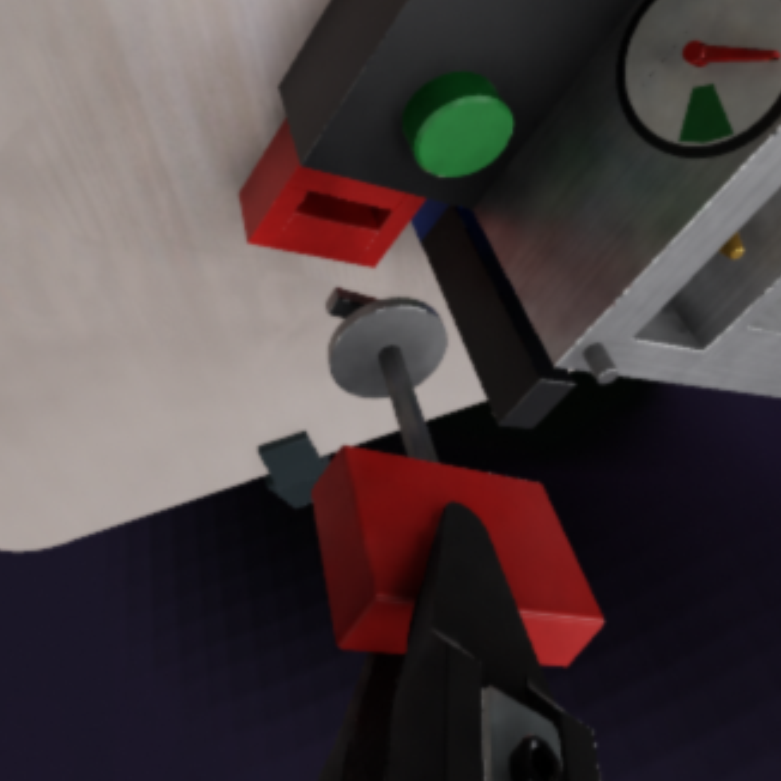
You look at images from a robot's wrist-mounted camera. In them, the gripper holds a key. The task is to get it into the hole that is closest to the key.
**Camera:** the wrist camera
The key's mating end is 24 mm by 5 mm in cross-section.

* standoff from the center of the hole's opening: 33.6 mm
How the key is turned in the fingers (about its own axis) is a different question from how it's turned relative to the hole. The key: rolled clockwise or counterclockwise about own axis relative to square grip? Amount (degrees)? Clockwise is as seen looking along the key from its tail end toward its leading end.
counterclockwise, 1 degree
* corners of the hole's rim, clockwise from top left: x=309, y=191, x=392, y=211, x=378, y=230, x=295, y=212
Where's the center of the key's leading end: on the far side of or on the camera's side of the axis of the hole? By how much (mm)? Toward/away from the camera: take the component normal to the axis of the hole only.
camera's side, 6.1 mm
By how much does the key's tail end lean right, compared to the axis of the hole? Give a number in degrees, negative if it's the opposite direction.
0
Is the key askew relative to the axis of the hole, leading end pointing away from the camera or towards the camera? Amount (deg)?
away, 10 degrees
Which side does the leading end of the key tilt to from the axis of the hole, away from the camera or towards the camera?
away
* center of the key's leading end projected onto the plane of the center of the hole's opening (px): x=338, y=198
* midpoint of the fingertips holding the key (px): x=443, y=525
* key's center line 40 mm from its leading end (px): x=424, y=463
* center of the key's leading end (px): x=373, y=302
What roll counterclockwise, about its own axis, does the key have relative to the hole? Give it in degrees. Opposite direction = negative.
-1
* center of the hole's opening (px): x=345, y=212
